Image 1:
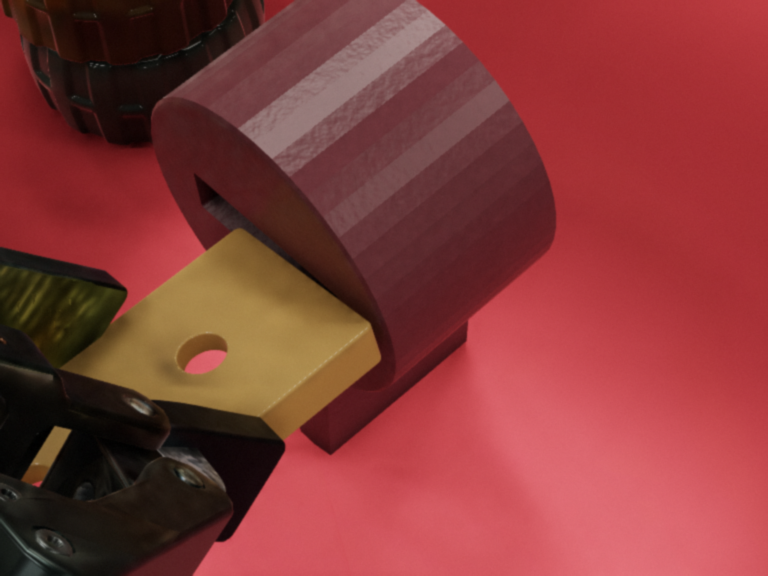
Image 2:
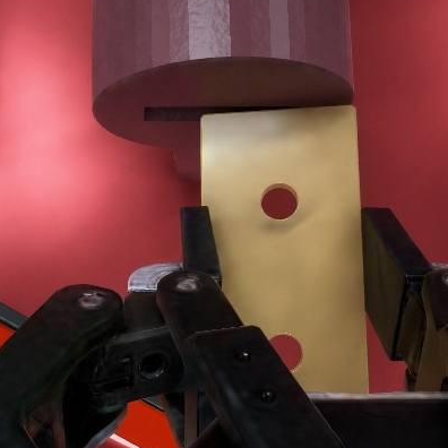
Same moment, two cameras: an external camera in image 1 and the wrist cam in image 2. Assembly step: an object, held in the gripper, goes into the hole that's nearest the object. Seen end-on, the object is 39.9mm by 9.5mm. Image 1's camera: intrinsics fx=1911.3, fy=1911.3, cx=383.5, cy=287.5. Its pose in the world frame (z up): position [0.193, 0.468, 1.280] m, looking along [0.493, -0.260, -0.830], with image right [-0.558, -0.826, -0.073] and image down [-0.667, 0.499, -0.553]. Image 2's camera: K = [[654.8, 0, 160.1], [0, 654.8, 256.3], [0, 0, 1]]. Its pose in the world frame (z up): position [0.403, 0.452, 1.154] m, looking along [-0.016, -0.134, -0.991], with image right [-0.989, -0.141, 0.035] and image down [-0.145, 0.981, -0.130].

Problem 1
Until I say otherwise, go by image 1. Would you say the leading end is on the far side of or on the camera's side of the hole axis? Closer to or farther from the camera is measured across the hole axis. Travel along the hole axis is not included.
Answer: Camera's side
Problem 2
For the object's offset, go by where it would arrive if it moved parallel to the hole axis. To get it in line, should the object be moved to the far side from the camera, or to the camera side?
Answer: To the far side from the camera, 10.0 mm.
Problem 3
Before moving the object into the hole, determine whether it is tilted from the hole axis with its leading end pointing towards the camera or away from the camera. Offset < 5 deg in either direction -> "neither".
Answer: neither
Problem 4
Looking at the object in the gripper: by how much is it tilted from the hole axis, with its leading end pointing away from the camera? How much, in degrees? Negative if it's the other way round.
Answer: -0.2
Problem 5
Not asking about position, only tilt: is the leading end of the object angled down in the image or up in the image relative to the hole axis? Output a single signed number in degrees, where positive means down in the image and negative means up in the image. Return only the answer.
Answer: 0.8
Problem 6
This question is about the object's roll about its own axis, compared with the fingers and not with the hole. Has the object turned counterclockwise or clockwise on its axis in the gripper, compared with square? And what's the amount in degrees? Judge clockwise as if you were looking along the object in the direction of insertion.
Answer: Counterclockwise, 9.8 deg
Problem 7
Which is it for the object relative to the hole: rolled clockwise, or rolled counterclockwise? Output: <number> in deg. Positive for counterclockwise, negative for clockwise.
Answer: 11.8
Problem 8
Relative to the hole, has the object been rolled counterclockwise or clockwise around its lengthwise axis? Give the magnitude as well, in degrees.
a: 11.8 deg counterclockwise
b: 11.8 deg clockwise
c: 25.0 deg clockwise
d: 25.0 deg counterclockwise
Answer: a
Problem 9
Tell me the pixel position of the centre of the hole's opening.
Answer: [267, 250]
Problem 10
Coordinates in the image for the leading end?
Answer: [310, 290]
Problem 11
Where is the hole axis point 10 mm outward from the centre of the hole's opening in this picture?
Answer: [227, 281]
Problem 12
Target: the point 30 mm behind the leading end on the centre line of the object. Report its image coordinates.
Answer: [185, 388]
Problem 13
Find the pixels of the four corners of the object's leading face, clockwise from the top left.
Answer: [239, 224], [374, 324], [385, 358], [252, 258]
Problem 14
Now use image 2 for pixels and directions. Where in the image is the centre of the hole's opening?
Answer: [220, 113]
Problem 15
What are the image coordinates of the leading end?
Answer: [276, 115]
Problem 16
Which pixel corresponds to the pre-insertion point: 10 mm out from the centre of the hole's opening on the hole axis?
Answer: [222, 149]
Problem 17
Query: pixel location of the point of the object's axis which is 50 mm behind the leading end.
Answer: [281, 303]
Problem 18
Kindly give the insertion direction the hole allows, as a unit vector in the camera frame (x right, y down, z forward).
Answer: [-0.02, -0.99, 0.13]
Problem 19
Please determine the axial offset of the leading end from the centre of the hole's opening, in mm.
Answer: 1.6 mm
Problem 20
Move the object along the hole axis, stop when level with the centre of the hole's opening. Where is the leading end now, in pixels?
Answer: [276, 109]
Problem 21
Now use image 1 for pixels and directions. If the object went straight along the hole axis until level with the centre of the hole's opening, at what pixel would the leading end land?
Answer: [316, 285]
